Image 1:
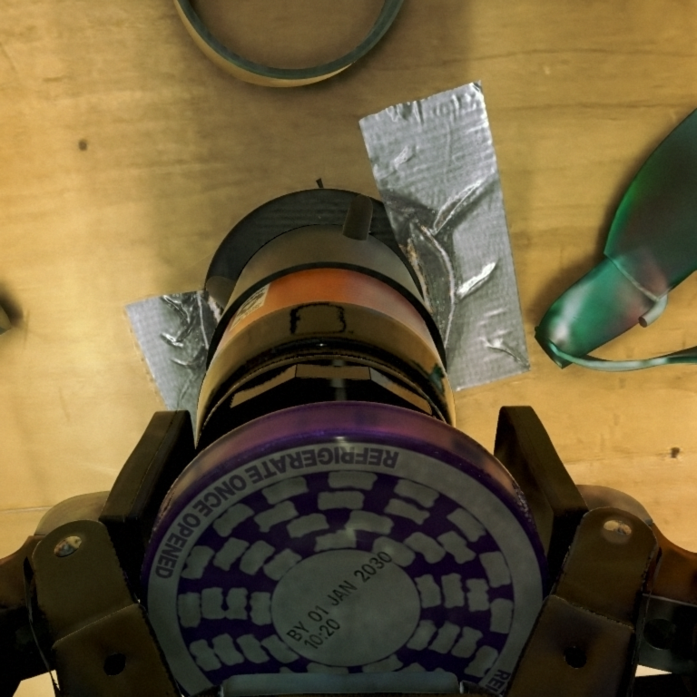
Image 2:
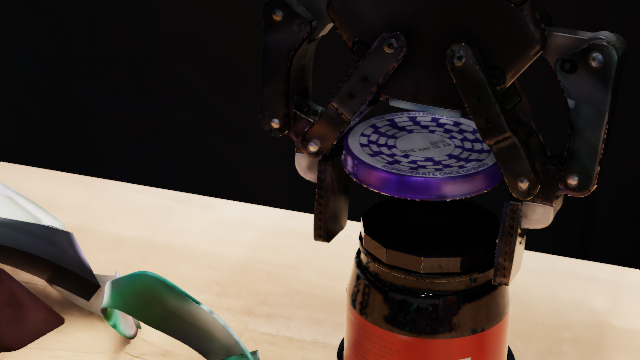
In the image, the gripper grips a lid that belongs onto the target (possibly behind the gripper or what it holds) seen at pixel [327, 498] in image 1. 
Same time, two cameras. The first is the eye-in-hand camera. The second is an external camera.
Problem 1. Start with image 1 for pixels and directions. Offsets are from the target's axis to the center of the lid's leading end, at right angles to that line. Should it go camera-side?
No.
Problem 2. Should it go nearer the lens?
No
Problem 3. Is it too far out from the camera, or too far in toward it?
Too far in toward the camera, 5.0 mm.
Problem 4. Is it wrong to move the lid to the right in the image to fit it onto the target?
Yes
